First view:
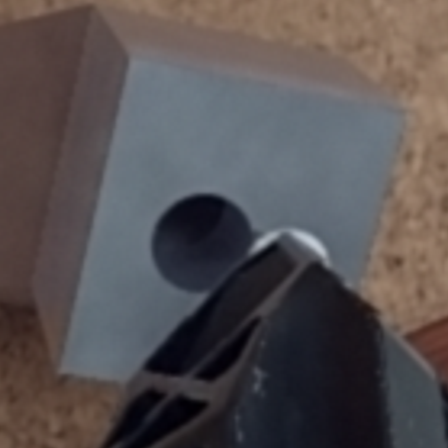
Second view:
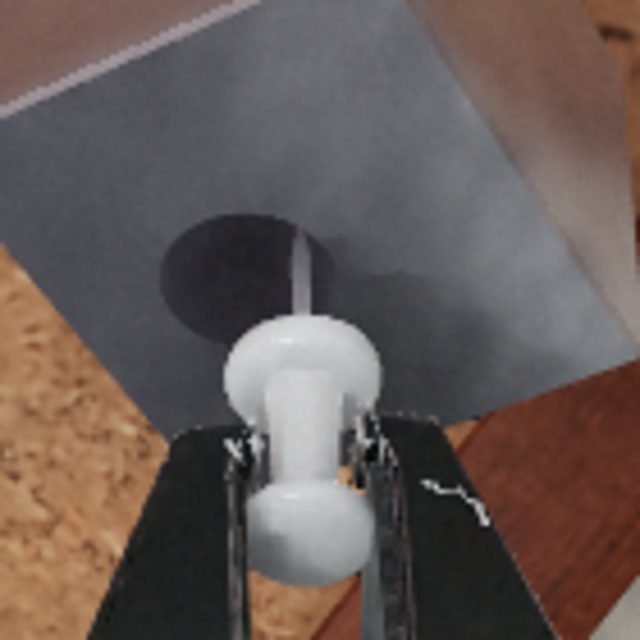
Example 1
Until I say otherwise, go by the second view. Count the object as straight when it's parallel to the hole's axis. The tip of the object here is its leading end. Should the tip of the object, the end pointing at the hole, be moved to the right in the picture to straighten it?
Yes
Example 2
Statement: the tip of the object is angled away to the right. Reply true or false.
false
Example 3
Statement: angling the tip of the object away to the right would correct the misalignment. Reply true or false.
true
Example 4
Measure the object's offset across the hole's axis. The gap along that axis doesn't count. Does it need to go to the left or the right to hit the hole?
left
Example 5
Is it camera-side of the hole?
Yes.
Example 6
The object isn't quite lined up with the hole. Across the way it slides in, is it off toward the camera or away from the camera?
toward
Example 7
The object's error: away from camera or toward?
Toward the camera.
